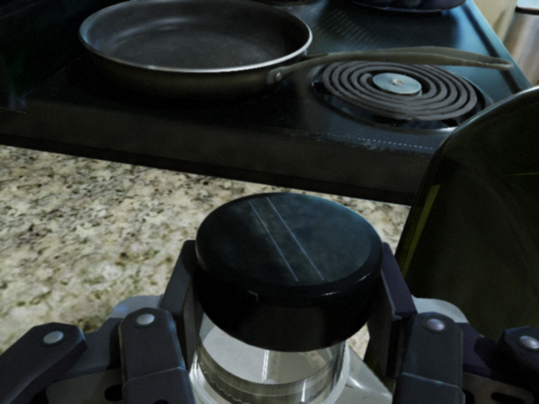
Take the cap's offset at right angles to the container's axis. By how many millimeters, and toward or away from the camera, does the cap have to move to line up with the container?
5.4 mm toward the camera.

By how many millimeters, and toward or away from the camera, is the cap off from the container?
5.4 mm away from the camera.

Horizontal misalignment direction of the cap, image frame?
right

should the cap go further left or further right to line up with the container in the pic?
further left

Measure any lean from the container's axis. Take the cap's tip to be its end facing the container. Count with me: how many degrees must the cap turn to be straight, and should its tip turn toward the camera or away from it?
9.1 degrees, away from the camera.

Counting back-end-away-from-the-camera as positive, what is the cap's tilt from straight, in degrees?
9.1 degrees
